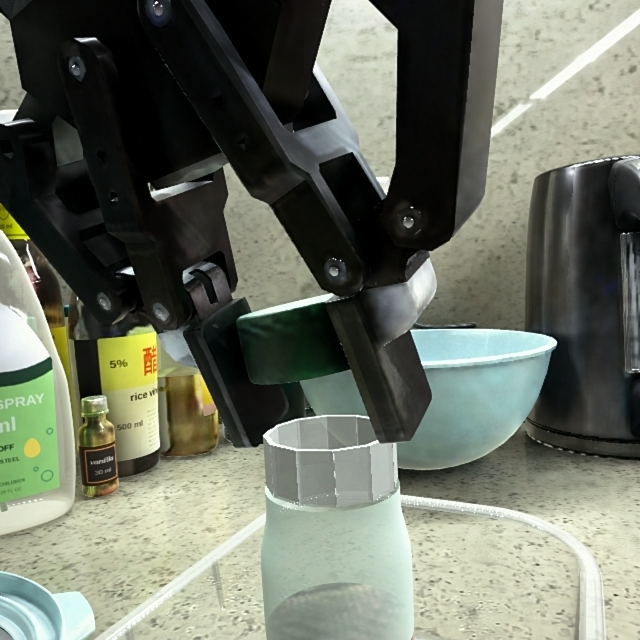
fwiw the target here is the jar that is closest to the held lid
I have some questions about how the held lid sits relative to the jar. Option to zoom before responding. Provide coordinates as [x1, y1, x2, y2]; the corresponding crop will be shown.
[200, 230, 470, 500]
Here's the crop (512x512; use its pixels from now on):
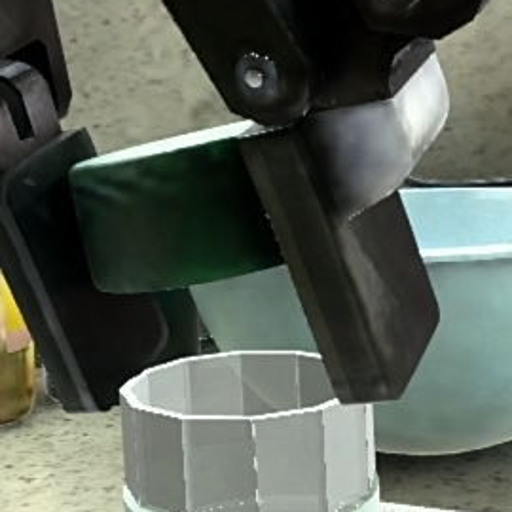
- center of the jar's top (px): [245, 381]
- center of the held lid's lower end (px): [235, 252]
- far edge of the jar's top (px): [243, 351]
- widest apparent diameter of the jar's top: 248 px
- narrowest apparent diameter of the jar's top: 68 px
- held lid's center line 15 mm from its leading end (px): [211, 150]
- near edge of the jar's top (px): [247, 419]
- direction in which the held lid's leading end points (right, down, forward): [0.23, 0.97, 0.08]
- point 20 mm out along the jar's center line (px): [237, 244]
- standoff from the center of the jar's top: 18.8 mm
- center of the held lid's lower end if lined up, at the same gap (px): [238, 252]
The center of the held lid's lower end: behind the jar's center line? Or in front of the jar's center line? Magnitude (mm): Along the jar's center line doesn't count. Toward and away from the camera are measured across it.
in front, 0.1 mm
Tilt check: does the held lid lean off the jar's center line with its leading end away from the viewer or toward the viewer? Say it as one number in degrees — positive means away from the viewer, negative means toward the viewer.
0.6
